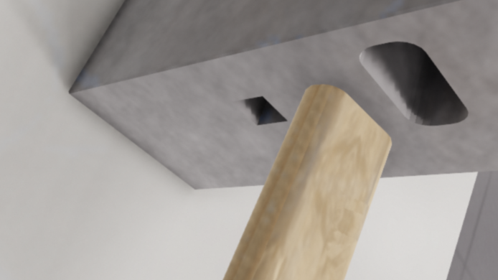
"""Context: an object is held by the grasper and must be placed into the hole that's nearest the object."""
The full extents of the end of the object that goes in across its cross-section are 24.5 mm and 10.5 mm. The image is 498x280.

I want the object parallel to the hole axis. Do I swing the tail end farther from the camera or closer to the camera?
closer
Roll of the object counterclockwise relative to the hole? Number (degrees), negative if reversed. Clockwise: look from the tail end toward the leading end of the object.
1
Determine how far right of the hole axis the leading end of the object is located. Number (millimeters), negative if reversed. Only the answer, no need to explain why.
-11.6
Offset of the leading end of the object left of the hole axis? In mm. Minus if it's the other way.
11.6
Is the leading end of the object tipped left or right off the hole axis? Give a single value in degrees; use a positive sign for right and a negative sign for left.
5
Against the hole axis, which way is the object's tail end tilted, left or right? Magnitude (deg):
left, 5°
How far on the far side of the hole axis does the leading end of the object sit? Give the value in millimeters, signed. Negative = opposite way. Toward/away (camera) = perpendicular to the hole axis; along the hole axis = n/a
1.0
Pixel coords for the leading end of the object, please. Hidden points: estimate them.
(351, 113)
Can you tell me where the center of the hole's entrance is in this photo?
(414, 86)
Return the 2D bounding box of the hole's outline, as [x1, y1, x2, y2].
[350, 36, 475, 128]
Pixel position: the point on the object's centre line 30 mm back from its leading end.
(299, 245)
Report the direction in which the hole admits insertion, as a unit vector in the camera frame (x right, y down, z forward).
[0.28, -0.78, 0.56]
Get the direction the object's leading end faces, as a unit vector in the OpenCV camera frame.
[0.36, -0.82, 0.44]
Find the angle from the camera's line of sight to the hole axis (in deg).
55°
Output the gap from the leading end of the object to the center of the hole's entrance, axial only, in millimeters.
10.5 mm
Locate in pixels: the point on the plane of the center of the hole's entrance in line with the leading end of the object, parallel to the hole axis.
(363, 75)
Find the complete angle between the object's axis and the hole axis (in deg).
9°
